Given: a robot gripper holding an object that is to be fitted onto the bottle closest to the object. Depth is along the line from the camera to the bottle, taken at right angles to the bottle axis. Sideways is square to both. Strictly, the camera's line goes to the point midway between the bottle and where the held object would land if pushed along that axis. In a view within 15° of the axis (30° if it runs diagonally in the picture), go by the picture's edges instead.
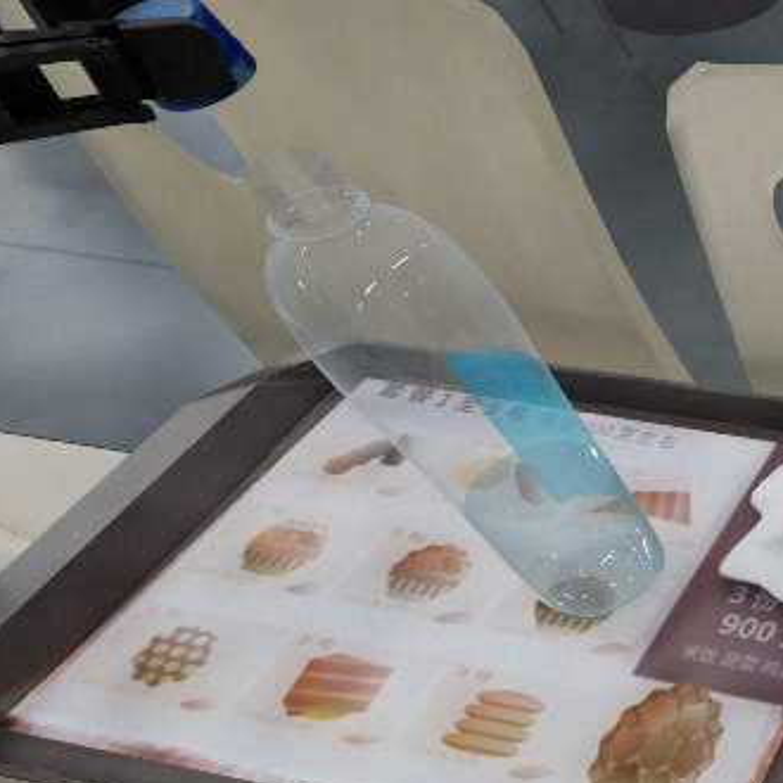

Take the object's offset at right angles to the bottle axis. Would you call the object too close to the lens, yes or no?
No
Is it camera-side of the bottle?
No.
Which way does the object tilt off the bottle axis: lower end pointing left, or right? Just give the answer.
right
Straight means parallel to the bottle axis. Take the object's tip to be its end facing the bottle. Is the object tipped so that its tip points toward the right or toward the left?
Its tip points toward the right.
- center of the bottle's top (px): (282, 165)
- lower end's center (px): (207, 82)
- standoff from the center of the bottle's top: 23.1 mm
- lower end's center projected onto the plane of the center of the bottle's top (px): (269, 159)
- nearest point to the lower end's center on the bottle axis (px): (220, 88)
